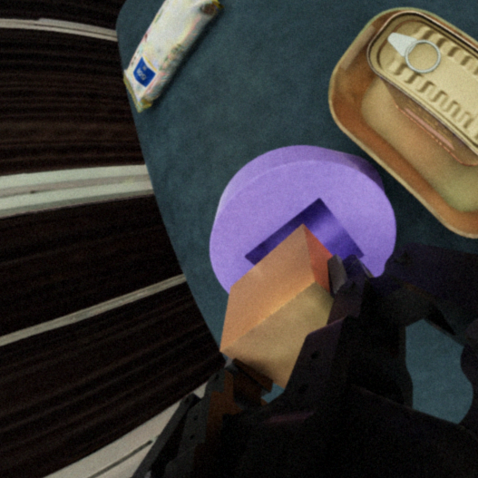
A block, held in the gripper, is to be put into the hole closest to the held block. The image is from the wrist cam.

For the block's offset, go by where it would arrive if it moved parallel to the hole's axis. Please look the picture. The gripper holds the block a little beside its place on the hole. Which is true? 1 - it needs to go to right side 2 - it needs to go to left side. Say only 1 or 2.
1
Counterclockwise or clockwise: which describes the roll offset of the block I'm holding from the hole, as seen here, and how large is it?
Counterclockwise, 3°.
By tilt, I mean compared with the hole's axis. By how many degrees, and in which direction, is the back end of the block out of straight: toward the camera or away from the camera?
9°, toward the camera
